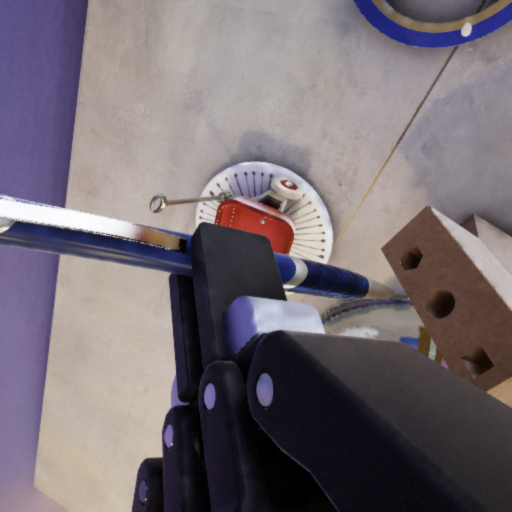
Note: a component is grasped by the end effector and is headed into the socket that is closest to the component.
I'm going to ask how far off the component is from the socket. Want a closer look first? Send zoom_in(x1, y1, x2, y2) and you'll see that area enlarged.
zoom_in(272, 150, 512, 390)
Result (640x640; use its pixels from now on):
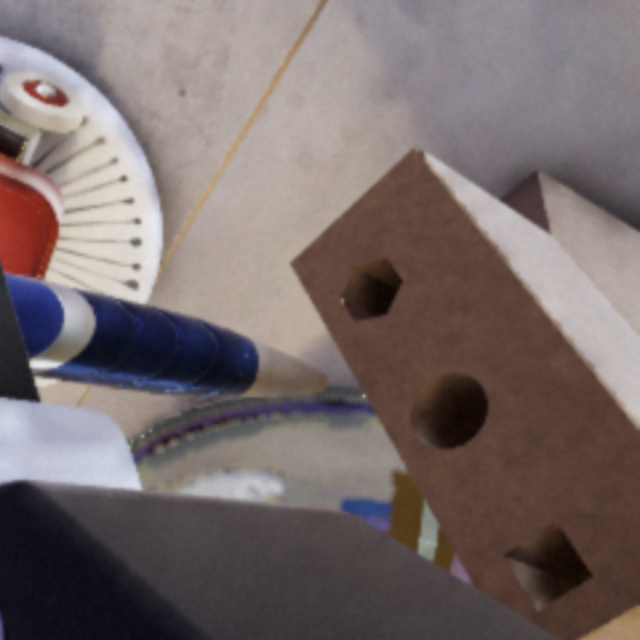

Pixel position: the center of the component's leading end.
(320, 381)

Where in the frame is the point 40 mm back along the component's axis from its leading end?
(80, 337)

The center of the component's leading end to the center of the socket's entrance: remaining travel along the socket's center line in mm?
33 mm

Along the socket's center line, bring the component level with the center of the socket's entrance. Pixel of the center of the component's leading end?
(464, 448)

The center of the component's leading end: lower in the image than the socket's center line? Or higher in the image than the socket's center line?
lower

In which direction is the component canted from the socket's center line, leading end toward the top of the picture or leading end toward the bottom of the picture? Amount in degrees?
up, 10°

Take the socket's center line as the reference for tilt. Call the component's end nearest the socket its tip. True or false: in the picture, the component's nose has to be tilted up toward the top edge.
False

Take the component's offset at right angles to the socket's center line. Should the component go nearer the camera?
No

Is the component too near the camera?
Yes
